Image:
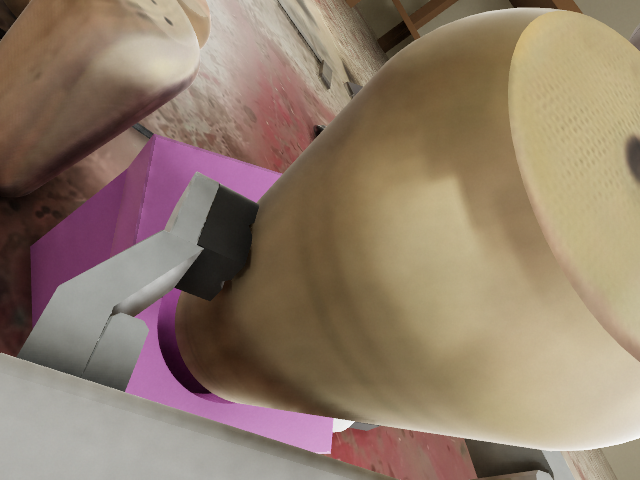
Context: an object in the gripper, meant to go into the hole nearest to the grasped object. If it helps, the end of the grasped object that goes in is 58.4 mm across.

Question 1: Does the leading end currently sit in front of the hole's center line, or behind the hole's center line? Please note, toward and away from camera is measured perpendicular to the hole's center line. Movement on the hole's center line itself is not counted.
in front

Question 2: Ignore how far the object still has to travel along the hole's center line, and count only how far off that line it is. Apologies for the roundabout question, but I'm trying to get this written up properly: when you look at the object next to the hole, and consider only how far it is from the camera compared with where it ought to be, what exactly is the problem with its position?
It's too close to the camera

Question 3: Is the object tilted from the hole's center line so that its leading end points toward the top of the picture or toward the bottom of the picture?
down

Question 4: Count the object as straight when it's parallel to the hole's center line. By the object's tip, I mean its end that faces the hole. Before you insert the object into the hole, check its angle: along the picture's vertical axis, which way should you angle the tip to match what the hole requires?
Up

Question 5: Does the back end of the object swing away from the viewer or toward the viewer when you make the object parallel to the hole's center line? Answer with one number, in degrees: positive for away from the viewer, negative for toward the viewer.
+4.0

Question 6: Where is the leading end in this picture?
(254, 321)

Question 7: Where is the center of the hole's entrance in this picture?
(238, 322)

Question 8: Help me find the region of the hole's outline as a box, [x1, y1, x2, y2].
[157, 245, 305, 403]

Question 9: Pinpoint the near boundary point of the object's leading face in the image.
(174, 320)

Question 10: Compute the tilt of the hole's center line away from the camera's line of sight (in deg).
23.0 degrees

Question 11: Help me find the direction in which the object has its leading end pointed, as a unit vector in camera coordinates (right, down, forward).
[-0.48, 0.28, 0.83]

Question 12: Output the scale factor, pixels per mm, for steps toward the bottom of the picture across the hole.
2.5

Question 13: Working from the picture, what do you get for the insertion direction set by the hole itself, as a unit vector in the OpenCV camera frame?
[-0.54, 0.13, 0.83]

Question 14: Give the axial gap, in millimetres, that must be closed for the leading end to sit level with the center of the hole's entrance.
23.7 mm

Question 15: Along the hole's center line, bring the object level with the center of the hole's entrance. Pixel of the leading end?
(229, 321)

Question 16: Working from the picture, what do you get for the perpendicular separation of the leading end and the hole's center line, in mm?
3.7 mm
